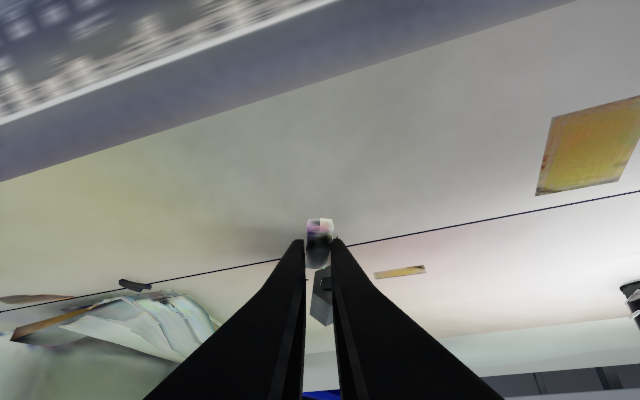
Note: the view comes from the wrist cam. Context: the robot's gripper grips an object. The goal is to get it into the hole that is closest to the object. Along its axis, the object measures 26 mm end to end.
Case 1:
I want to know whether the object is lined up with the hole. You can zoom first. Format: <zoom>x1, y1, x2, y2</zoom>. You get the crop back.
<zoom>270, 210, 370, 310</zoom>
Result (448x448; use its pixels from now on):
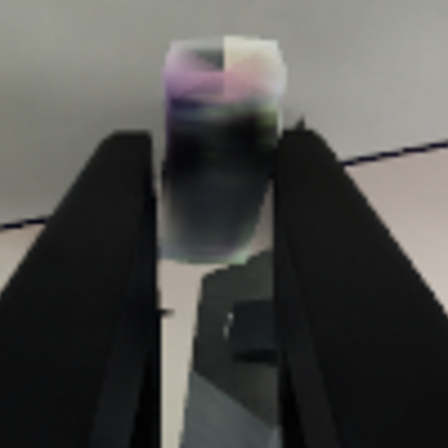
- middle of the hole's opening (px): [282, 331]
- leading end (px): [203, 236]
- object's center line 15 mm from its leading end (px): [214, 147]
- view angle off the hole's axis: 21.6 deg
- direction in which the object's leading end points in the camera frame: [-0.06, 0.54, 0.84]
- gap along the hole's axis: 6 mm
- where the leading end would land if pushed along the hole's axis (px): [199, 267]
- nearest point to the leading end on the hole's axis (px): [289, 302]
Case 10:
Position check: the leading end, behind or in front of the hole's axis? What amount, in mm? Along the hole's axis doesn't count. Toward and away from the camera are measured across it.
4 mm behind
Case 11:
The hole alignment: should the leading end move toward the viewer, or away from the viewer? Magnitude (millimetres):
4 mm toward
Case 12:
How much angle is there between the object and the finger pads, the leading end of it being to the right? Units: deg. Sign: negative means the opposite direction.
-4.2
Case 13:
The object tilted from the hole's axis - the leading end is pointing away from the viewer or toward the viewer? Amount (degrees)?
1.0 deg away
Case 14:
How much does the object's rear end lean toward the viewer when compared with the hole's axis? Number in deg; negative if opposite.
1.0
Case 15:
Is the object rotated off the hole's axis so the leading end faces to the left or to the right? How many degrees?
0.2 deg left
